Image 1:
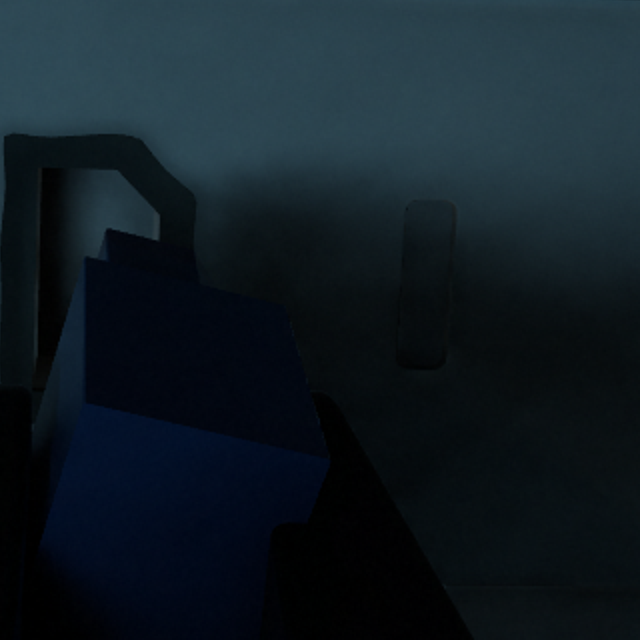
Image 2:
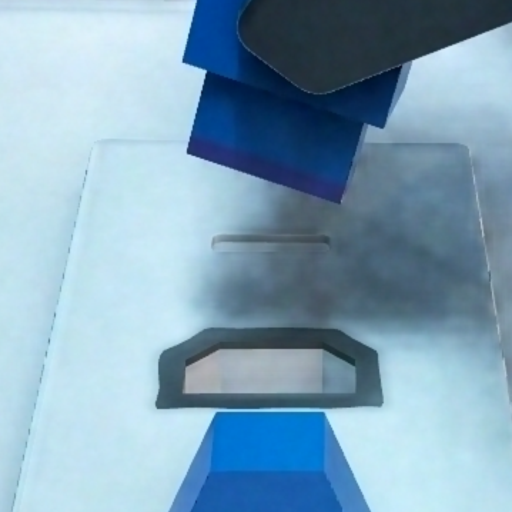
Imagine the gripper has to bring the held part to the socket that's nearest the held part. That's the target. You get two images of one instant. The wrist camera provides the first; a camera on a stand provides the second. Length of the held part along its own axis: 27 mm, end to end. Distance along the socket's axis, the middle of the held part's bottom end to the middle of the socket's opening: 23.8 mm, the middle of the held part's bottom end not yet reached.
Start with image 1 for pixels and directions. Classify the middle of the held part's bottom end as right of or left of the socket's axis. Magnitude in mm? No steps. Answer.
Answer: Right, 2.1 mm
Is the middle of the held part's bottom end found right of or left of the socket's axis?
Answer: Right
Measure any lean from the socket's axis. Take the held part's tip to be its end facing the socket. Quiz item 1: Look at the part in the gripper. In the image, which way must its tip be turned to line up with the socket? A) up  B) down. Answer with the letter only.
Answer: B
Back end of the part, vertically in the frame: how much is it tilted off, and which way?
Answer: 13°, down
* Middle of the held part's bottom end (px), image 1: (130, 356)
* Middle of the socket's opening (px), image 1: (96, 282)
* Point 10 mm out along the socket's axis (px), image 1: (96, 309)
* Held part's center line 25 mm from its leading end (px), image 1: (143, 594)
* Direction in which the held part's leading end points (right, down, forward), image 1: [-0.05, -0.39, 0.92]
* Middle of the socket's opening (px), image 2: (271, 366)
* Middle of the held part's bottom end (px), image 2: (272, 163)
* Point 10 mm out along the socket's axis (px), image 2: (271, 288)
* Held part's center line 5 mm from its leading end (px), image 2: (283, 121)
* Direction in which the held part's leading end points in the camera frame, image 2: [-0.29, 0.86, 0.41]
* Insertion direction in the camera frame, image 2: [-0.07, 0.89, 0.46]
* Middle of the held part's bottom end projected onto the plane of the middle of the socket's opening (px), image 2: (271, 356)
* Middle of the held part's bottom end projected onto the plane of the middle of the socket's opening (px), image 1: (122, 283)
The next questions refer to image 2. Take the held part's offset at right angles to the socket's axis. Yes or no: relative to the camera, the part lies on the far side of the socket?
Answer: Yes
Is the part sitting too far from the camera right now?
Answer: Yes
